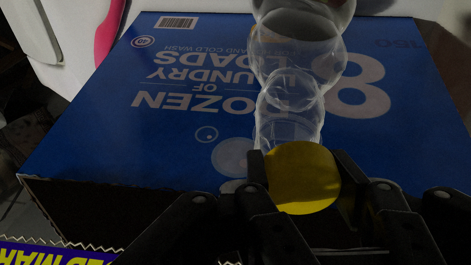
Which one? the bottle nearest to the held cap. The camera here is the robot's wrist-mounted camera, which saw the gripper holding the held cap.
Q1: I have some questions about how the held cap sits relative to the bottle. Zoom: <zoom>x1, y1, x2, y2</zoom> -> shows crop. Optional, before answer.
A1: <zoom>220, 90, 370, 240</zoom>
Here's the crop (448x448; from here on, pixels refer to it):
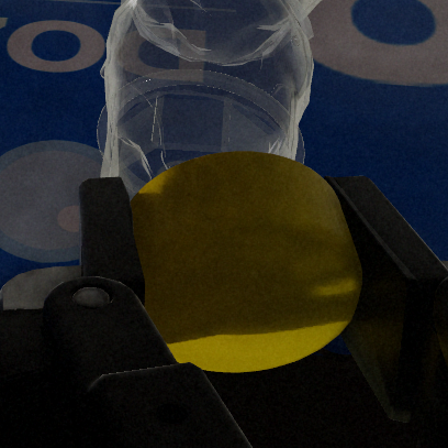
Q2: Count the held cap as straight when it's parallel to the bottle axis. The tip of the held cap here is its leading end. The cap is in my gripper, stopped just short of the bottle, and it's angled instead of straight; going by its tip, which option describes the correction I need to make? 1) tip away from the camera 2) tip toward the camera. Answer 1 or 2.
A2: 2
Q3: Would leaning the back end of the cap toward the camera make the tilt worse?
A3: Yes
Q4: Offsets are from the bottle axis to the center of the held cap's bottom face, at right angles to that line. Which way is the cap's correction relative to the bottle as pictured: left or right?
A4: Left
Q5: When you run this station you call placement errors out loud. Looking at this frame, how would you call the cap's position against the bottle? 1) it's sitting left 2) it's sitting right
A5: 2
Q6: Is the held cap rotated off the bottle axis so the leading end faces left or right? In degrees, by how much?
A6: 11° left
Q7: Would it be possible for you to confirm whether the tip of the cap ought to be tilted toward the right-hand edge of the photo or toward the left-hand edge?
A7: It ought to be tilted toward the right-hand edge.
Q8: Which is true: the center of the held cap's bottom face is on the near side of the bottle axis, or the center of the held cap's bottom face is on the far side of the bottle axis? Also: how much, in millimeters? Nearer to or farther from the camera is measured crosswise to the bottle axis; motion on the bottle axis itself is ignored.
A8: 1.0 mm to the near side
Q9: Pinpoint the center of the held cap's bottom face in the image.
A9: (229, 231)
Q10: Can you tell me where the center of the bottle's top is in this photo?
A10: (187, 206)
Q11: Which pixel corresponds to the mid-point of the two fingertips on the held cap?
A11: (220, 226)
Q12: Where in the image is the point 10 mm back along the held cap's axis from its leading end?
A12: (240, 279)
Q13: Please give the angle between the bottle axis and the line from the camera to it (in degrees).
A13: 48
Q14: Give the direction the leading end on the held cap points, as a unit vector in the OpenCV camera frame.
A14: [-0.03, -0.65, 0.76]
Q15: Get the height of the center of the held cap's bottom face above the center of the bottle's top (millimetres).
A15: 5.4
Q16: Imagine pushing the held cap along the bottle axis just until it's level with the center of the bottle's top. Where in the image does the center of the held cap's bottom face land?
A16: (230, 205)
